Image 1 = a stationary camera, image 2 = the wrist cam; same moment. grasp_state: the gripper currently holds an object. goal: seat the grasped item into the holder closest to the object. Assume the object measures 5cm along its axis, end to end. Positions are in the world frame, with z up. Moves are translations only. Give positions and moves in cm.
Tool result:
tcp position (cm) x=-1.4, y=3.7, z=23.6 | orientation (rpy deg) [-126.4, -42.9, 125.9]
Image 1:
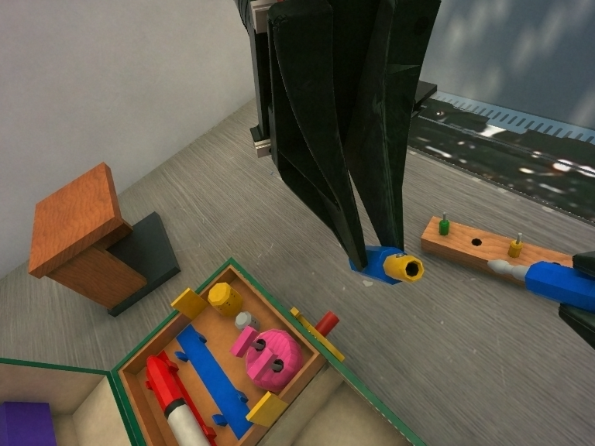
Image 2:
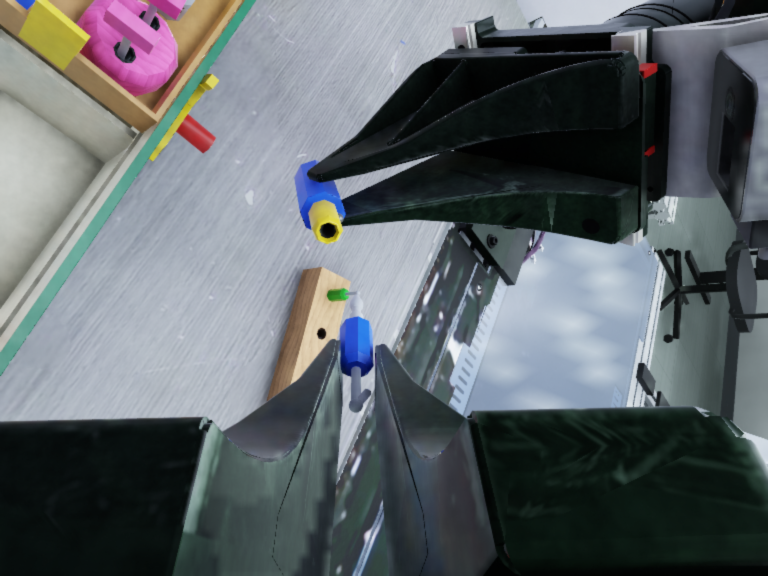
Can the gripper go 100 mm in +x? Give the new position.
x=8.6, y=3.7, z=23.6
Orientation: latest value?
[-126.4, -42.9, 125.9]
